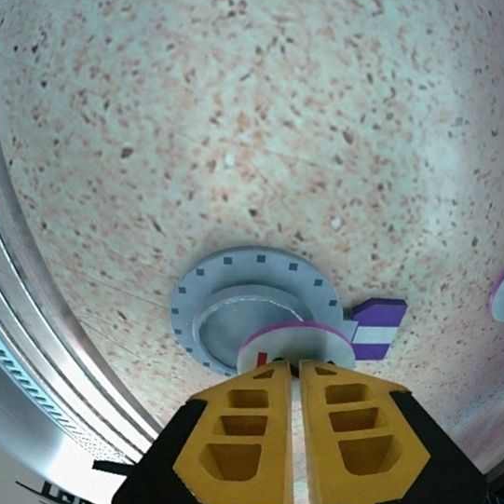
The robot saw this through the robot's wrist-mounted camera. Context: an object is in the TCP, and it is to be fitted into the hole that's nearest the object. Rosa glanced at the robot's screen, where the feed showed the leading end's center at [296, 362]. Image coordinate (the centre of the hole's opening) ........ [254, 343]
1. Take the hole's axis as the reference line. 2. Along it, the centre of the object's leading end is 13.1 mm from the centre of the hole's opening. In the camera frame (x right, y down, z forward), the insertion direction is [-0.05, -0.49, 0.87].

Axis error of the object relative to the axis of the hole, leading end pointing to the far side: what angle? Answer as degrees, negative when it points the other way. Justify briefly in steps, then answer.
If it were straight, the object would be seen about 50° from end-on
It's seen about 50° from end-on
Its rear end leans 50 - 50 = 0°
=> 0
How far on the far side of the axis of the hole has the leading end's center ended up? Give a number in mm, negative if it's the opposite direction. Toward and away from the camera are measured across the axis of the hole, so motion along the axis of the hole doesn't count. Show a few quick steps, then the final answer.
Leading end at [296, 362], hole at [254, 343]
Gap along the axis ≈ 13.1 mm
Pushed straight in, it lands at [293, 336]
Its miss has a component of 6.4 px to the near side
Scale that way ≈ 1.82 px/mm
Offset = 6.4 / 1.82 = 3.5 mm
=> -3.5
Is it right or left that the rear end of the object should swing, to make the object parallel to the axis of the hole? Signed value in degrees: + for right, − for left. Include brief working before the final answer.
Leading end at [296, 362]
10 mm back along its center line: [297, 385]
If it were straight, that would be at [298, 386]
The difference has a component of 0.5 px left
At about 3.11 px/mm, that's 0.5 / 3.11 = 0.2 mm
Its rear end leans asin(0.2 / 10) = 1° that way, so its leading end points right
=> 1
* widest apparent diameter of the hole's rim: 109 px
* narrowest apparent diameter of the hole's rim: 75 px
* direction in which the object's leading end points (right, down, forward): [-0.04, -0.49, 0.87]
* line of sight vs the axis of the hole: 46 degrees
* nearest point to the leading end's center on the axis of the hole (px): [252, 369]
